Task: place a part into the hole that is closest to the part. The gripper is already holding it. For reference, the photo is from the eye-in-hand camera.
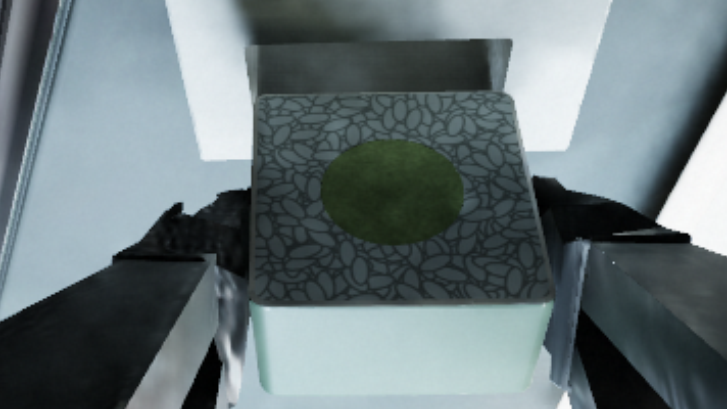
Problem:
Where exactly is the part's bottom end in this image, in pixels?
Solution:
[381, 139]
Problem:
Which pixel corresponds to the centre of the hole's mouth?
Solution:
[377, 92]
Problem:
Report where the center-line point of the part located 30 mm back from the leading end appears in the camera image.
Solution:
[390, 306]
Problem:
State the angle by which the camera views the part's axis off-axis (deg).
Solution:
46 degrees
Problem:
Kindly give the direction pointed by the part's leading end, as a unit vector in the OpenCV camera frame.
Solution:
[-0.01, -0.80, 0.60]
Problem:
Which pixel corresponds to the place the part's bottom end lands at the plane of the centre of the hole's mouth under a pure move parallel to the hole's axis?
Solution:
[379, 99]
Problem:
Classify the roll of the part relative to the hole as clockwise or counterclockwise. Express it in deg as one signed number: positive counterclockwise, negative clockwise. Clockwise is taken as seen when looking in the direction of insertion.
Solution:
-1
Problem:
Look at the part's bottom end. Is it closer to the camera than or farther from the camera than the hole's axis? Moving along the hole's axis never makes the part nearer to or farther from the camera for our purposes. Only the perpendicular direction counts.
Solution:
farther
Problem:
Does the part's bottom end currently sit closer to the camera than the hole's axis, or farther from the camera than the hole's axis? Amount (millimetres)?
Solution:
farther, 2 mm
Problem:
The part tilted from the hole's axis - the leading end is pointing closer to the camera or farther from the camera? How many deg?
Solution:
farther, 7 degrees
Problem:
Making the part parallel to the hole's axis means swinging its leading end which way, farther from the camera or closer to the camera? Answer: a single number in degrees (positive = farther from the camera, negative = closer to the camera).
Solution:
-7
